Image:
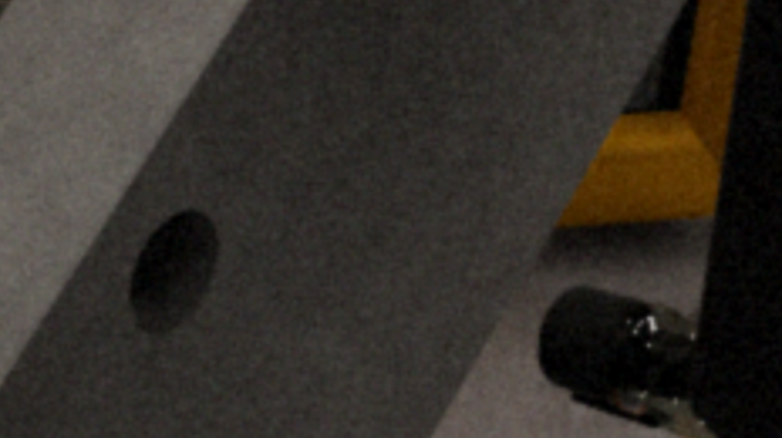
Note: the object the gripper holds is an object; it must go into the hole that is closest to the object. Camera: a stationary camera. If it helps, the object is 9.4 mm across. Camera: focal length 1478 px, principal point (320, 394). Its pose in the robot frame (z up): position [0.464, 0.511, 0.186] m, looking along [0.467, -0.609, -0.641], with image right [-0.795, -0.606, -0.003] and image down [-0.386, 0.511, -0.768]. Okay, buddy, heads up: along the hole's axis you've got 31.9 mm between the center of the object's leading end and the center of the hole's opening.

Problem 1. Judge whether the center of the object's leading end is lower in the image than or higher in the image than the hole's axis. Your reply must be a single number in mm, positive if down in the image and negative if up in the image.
-8
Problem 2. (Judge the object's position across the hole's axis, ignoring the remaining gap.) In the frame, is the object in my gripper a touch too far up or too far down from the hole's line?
up
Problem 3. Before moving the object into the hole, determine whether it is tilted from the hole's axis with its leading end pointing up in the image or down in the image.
Down
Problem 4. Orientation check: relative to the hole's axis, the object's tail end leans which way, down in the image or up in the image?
Up
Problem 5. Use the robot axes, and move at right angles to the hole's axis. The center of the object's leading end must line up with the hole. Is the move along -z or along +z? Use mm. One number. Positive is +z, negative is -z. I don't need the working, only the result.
-4
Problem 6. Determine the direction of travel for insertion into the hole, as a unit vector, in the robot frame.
[1.00, 0.00, 0.00]
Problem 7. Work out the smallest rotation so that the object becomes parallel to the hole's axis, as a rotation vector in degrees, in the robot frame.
[0, -9, 3]
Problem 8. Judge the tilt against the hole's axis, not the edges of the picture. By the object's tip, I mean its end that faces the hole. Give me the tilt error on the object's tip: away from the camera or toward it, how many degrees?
Away from the camera, 8.2°
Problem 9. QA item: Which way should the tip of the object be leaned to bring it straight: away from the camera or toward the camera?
The tip should be leaned 8.2° toward the camera.
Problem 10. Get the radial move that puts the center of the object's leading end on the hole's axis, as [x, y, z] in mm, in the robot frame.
[0.0, 8.2, -3.5]
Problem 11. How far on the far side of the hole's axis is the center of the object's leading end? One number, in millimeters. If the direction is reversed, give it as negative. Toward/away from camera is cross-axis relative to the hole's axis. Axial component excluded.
4
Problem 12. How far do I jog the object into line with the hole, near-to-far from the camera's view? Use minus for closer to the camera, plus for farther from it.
-4 mm
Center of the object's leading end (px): (562, 332)
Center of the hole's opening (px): (175, 273)
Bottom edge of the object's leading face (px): (543, 381)
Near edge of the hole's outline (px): (137, 258)
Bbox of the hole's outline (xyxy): [129, 210, 217, 334]
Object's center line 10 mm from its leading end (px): (681, 369)
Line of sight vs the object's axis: 61.7 degrees
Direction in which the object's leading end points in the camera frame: [-0.75, -0.29, 0.59]
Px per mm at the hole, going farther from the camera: 6.9
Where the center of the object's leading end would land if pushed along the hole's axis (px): (236, 195)
